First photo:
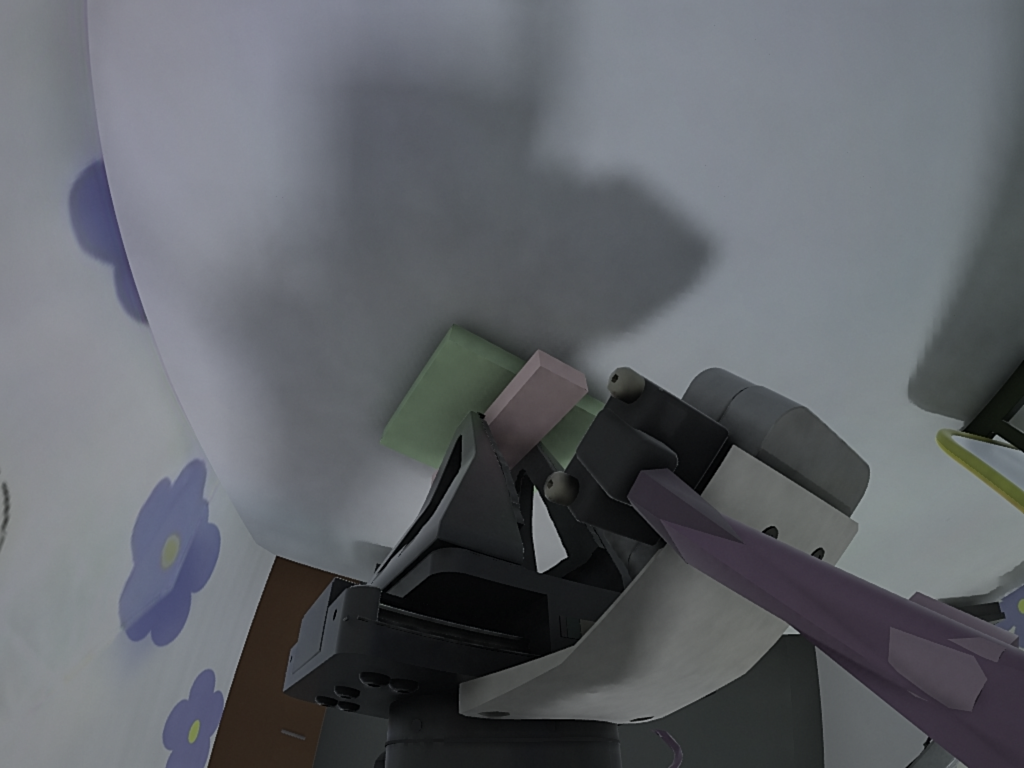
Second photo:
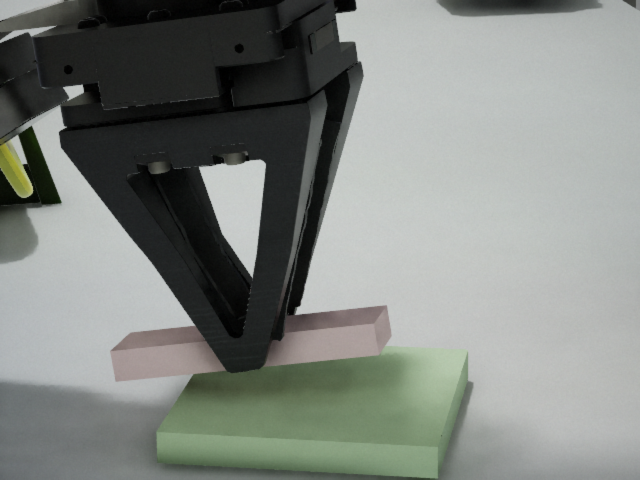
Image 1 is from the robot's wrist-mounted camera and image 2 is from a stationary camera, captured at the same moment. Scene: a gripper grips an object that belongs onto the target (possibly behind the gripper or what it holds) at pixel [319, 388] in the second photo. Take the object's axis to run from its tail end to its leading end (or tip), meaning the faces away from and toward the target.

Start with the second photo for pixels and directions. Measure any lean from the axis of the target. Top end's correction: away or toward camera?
toward
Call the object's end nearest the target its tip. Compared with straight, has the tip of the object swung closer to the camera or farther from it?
closer
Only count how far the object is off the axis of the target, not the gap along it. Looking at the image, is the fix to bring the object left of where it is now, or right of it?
The fix is to bring it right.
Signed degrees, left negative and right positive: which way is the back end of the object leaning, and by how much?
-8°
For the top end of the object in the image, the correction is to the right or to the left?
right
